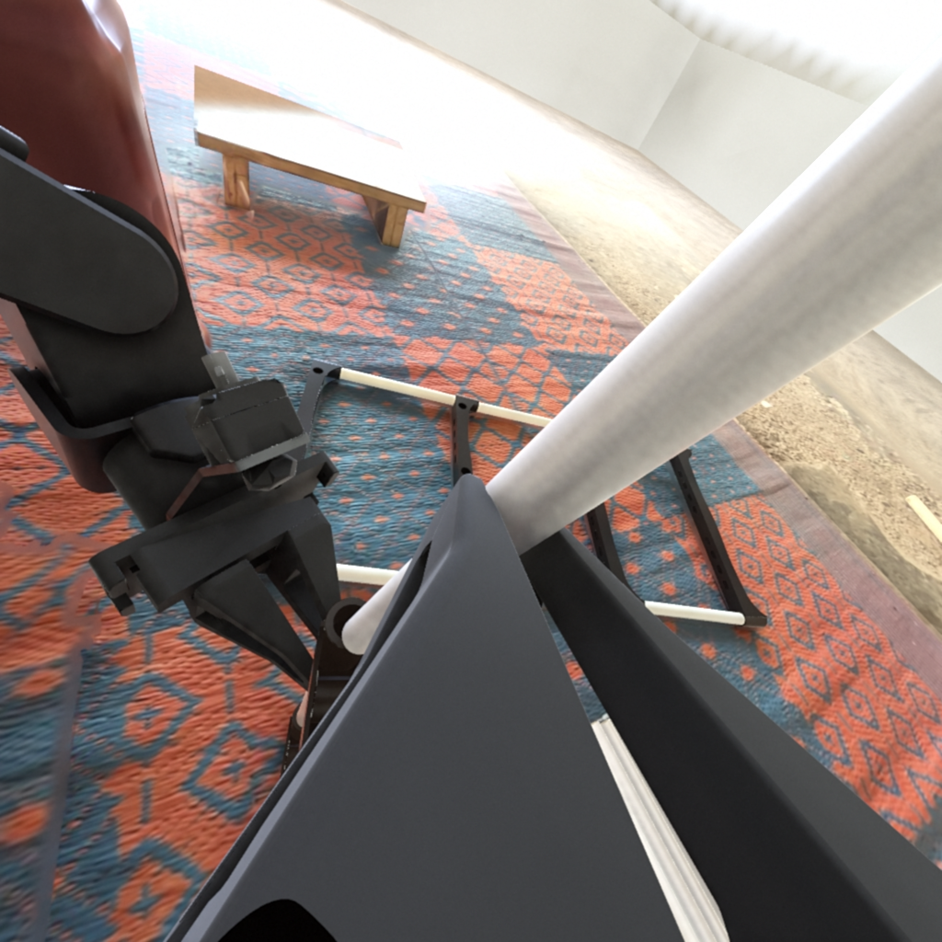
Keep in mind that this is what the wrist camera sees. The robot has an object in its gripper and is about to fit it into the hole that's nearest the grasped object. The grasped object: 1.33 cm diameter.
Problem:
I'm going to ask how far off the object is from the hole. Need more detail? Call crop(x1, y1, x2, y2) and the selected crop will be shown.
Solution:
crop(310, 570, 430, 690)
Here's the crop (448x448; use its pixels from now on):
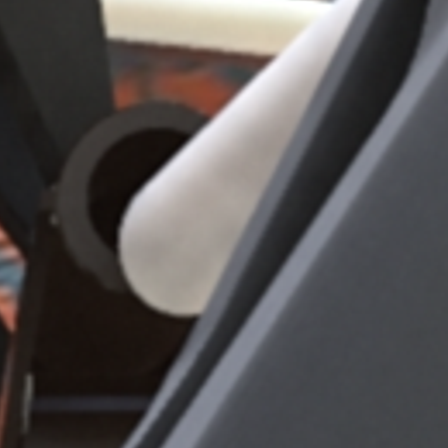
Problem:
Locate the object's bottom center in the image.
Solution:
(190, 240)
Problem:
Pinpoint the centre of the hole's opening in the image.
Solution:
(156, 194)
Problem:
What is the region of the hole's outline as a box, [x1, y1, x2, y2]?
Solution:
[86, 127, 224, 264]
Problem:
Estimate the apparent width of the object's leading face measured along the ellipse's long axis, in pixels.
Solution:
146 px
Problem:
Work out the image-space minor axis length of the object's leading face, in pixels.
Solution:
136 px
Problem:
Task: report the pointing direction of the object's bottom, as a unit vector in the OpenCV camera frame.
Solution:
[-0.45, 0.49, 0.75]
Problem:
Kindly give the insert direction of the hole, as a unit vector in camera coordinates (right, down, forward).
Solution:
[-0.37, 0.61, 0.70]
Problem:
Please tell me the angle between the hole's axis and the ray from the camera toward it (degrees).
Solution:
21 degrees
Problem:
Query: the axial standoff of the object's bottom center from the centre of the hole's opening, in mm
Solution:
2.9 mm
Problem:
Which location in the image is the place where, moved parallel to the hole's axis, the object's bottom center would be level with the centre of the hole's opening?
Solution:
(185, 250)
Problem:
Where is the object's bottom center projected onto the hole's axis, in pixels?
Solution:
(161, 183)
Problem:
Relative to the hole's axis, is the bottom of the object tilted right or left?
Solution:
Left
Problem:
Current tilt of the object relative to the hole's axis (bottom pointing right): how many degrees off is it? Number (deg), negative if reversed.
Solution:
-7
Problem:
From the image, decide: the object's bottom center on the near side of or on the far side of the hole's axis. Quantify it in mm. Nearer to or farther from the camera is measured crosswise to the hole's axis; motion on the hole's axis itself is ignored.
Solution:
Near side, 3.7 mm
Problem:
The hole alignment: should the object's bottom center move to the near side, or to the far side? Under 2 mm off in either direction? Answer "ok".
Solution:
Far side
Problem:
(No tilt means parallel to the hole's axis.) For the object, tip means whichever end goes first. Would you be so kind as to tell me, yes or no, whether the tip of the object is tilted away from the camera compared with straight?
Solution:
Yes
